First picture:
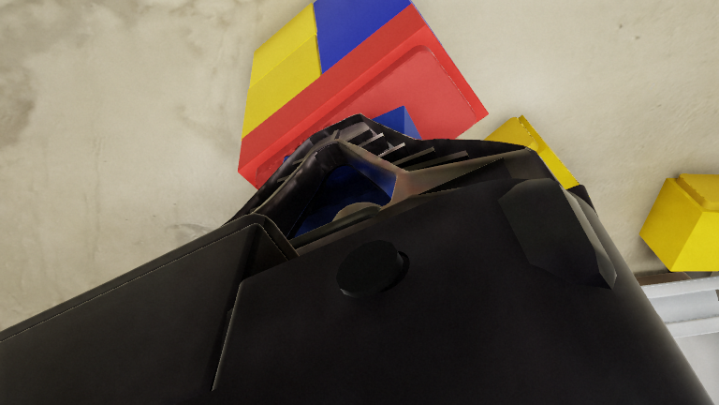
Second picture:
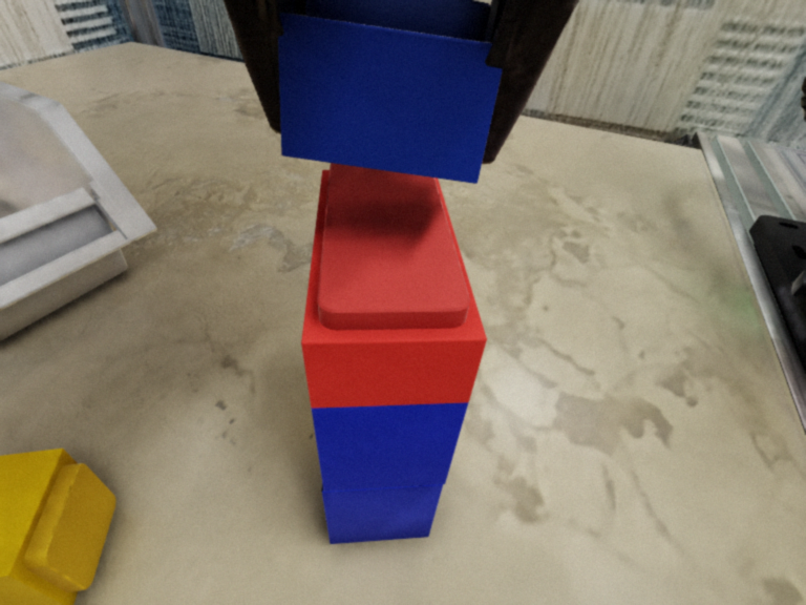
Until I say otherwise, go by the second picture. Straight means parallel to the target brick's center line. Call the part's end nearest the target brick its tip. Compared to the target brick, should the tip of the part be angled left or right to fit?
Right.

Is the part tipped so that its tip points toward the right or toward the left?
Its tip points toward the left.

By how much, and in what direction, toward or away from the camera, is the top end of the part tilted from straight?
9.7° away from the camera

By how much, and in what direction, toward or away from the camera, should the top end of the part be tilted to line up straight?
9.7° toward the camera

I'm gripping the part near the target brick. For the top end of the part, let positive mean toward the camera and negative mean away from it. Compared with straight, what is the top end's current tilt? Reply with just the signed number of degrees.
-9.7
